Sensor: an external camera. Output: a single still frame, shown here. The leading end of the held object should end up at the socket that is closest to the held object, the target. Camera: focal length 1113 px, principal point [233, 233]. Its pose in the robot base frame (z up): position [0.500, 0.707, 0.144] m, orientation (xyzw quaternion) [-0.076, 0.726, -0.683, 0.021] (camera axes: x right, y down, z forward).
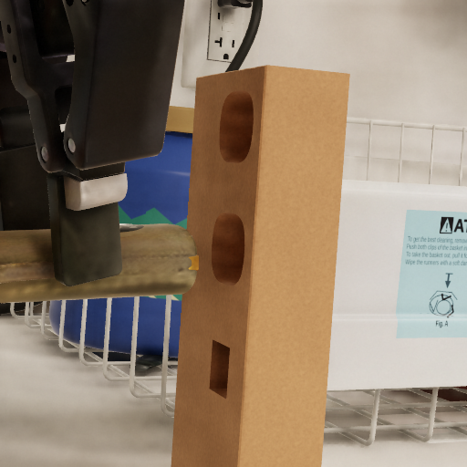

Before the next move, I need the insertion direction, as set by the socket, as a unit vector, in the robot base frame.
[-0.88, -0.48, 0.00]
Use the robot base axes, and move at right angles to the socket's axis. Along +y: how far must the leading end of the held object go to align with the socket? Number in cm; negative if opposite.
0.28
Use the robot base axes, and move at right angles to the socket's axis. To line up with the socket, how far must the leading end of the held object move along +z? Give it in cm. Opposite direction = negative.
0.49
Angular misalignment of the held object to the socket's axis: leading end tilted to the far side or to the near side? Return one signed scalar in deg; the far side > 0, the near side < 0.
15
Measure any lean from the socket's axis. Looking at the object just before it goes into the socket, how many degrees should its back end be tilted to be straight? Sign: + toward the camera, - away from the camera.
-15°
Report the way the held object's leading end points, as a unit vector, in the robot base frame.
[-0.72, -0.69, 0.05]
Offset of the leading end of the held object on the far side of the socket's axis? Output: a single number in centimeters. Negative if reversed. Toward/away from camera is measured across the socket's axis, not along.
0.36
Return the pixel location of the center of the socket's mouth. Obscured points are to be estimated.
[227, 248]
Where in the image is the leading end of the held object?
[173, 258]
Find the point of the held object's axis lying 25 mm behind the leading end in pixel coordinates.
[115, 261]
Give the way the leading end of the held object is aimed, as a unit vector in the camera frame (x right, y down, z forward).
[0.81, -0.03, 0.59]
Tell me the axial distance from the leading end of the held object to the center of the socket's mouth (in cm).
1.98
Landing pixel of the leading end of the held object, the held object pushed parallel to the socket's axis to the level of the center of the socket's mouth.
[223, 260]
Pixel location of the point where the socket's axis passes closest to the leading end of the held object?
[177, 246]
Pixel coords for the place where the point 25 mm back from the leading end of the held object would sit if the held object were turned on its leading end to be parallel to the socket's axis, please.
[108, 256]
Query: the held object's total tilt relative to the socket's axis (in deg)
15
